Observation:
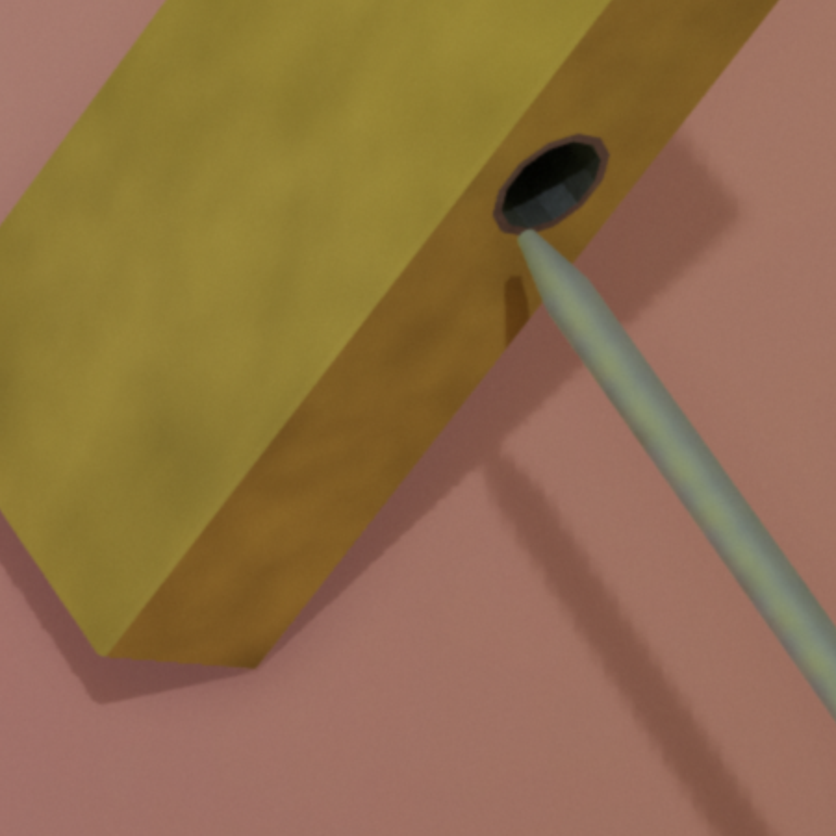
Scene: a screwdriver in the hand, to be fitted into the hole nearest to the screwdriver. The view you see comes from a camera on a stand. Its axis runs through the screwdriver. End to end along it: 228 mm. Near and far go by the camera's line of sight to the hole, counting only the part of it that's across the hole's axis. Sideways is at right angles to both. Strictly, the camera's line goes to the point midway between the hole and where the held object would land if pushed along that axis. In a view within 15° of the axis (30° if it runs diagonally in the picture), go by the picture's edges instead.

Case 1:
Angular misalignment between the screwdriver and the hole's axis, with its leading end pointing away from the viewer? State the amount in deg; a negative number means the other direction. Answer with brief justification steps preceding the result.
Leading end at x=526, y=236
30 mm back along its center line: x=714, y=503
If it were straight, that would be at x=733, y=501
The difference has a component of 9.2 px toward the viewer
At about 6.33 px/mm, that's 9.2 / 6.33 = 1.5 mm
Its tail end leans asin(1.5 / 30) = 3° that way, so its leading end points away from the viewer
Answer: 3
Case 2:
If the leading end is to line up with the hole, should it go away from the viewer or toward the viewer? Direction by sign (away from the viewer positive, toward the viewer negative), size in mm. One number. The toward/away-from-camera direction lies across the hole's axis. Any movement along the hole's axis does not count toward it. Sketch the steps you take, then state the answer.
Leading end at x=526, y=236, hole at x=551, y=185
Gap along the axis ≈ 3.6 mm
Pushed straight in, it lands at x=502, y=206
Its miss has a component of 13.2 px toward the viewer
Scale that way ≈ 6.71 px/mm
Offset = 13.2 / 6.71 = 2.0 mm
Answer: 2.0
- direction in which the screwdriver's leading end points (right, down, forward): [-0.47, -0.65, 0.60]
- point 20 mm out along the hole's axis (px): x=687, y=356
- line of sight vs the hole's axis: 58°
